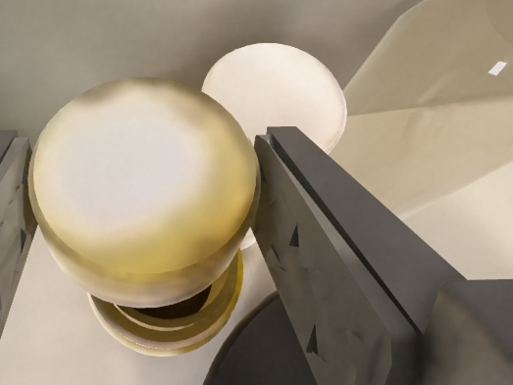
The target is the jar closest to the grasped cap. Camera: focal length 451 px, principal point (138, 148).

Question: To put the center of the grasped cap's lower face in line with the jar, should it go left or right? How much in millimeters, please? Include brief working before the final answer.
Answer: Bottom at (142, 206), jar at (166, 251)
Gap along the axis ≈ 14.5 mm
Pushed straight on, it lands at (143, 229)
Its miss has a component of 23.5 px left
Scale that way ≈ 5.35 px/mm
Offset = 23.5 / 5.35 = 4.4 mm
=> right, 4.4 mm
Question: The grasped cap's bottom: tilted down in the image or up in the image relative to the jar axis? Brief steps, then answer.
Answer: Bottom at (142, 206)
10 mm back along its center line: (144, 177)
If it were straight, that would be at (142, 184)
The difference has a component of 6.9 px up in the image
At about 6.7 px/mm, that's 6.9 / 6.7 = 1.0 mm
Its rear end leans asin(1.0 / 10) = 6° that way, so its bottom points down in the image
=> down
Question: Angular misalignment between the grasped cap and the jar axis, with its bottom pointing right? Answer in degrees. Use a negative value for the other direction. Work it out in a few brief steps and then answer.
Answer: Bottom at (142, 206)
10 mm back along its center line: (144, 177)
If it were straight, that would be at (142, 184)
The difference has a component of 1.3 px right
At about 7.15 px/mm, that's 1.3 / 7.15 = 0.2 mm
Its rear end leans asin(0.2 / 10) = 1° that way, so its bottom points left
=> -1
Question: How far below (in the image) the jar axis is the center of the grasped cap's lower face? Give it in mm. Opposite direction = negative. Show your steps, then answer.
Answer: Bottom at (142, 206), jar at (166, 251)
Gap along the axis ≈ 14.5 mm
Pushed straight on, it lands at (143, 229)
Its miss has a component of 22.6 px up in the image
Scale that way ≈ 5.31 px/mm
Offset = 22.6 / 5.31 = 4.3 mm
=> -4.3
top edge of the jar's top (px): (165, 184)
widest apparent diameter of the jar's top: 145 px
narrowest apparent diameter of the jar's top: 140 px
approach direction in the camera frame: [0.01, 0.42, 0.91]
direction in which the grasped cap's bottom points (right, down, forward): [-0.01, 0.51, 0.86]
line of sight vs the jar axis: 12°
